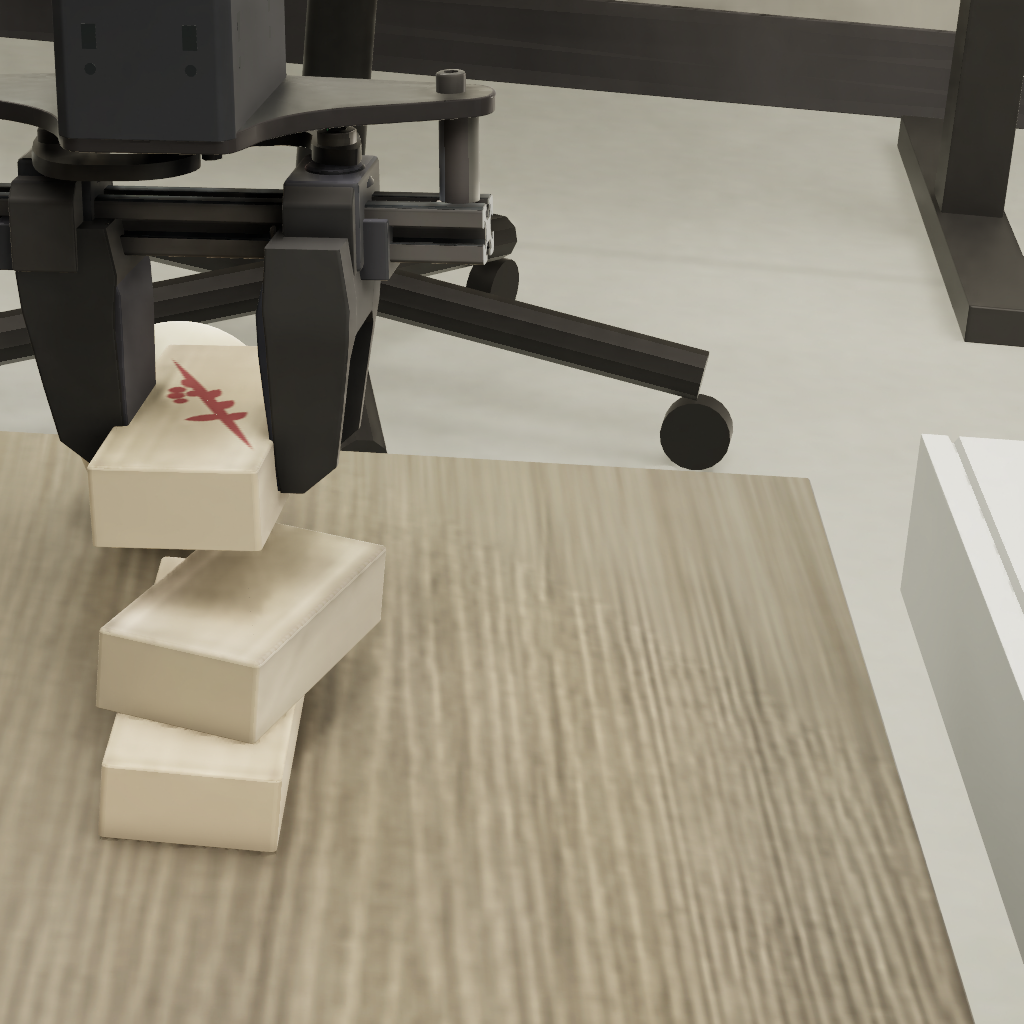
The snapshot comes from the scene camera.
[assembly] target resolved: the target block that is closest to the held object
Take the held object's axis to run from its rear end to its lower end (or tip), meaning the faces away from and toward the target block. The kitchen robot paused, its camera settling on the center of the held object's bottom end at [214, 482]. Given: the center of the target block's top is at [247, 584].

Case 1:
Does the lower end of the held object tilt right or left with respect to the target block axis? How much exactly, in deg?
7 degrees right

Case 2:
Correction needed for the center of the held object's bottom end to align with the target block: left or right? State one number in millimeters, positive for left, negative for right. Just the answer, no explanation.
-7.0

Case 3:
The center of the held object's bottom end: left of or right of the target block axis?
Left

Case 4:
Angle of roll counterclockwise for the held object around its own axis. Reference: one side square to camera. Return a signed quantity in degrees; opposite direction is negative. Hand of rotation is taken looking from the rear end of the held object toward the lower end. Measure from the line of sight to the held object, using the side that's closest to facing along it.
-13

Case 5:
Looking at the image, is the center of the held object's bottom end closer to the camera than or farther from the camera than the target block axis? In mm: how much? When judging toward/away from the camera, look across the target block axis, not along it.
13.1 mm farther

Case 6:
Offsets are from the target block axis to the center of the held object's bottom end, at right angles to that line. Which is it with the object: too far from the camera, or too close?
Too far from the camera, 13.1 mm.

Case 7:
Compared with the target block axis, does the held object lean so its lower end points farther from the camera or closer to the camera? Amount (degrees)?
0 degrees

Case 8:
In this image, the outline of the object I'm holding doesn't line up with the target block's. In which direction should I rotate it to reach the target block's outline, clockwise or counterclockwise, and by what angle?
Clockwise, 11°.

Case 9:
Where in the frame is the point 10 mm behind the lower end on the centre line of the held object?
[211, 428]

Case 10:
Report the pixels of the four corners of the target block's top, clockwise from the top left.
[94, 627], [236, 511], [390, 544], [260, 665]

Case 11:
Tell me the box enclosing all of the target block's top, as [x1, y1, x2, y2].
[94, 511, 390, 665]

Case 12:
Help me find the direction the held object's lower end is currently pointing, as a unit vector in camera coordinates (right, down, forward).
[0.03, 0.93, 0.38]

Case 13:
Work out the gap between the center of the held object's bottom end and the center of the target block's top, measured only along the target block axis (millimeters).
13.5

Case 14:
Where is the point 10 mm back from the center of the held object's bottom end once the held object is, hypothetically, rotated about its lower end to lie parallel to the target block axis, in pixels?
[217, 428]

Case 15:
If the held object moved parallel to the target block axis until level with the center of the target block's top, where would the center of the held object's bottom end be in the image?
[209, 553]
